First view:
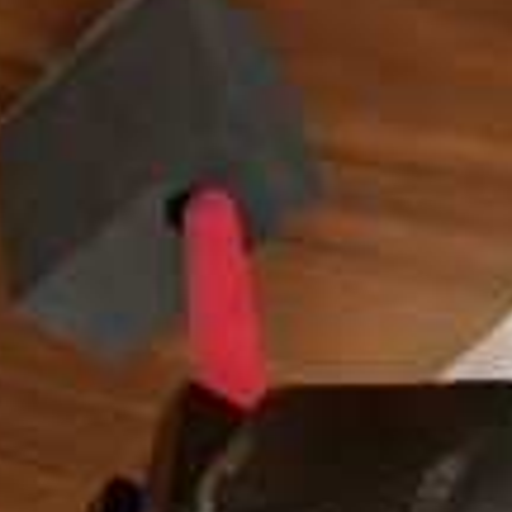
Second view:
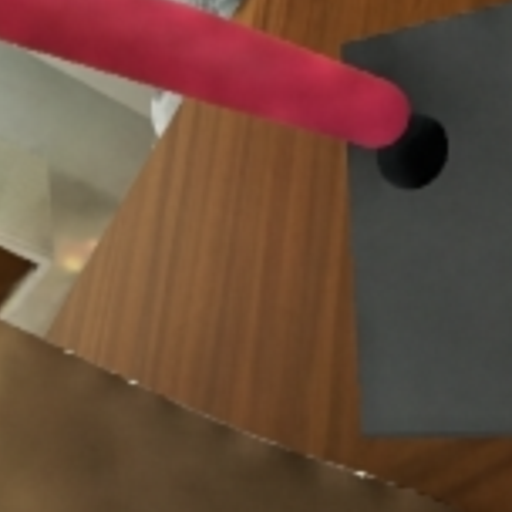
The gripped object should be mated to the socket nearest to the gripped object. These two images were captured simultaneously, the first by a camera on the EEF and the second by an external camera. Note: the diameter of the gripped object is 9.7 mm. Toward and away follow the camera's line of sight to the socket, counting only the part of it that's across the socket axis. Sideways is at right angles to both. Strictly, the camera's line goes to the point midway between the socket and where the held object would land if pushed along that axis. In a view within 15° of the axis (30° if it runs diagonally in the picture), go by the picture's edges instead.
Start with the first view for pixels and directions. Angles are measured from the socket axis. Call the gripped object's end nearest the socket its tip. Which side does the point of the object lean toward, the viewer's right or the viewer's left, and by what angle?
The viewer's right, 4°

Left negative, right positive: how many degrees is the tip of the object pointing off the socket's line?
4°

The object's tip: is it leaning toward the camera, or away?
away

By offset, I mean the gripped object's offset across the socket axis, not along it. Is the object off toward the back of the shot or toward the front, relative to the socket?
Toward the front

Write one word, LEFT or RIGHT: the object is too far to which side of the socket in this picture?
RIGHT

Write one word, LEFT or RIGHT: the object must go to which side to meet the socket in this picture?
LEFT

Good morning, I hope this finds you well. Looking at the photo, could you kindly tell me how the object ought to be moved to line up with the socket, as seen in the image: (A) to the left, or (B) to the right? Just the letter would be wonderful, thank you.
A
